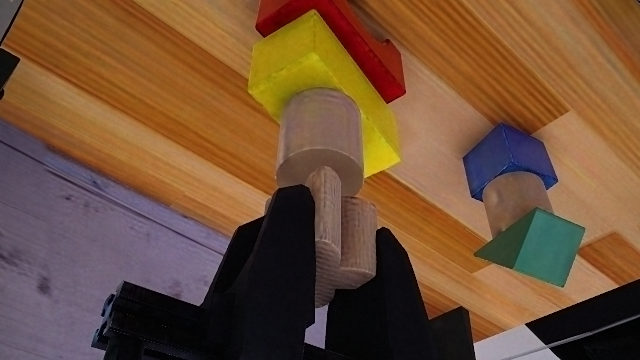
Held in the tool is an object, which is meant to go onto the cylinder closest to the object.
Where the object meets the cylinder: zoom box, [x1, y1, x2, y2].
[190, 60, 420, 290]
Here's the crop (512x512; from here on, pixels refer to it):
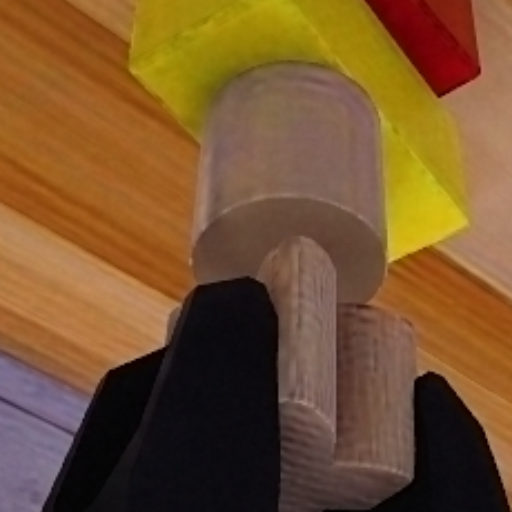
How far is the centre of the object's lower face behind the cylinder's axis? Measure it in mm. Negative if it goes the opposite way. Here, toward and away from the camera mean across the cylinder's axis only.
-5.7
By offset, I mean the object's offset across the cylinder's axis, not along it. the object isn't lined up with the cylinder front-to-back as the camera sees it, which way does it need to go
back, away from the camera
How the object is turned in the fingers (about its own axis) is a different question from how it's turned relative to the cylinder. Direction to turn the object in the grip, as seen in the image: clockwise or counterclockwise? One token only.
counterclockwise
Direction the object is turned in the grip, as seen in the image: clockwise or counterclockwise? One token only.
clockwise
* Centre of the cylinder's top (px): [288, 267]
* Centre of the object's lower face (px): [291, 323]
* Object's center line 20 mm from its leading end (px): [286, 451]
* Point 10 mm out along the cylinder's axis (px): [287, 320]
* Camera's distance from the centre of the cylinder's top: 17.3 cm
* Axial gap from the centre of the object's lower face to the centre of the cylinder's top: 15.3 mm
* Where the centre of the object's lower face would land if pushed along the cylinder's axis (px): [292, 239]
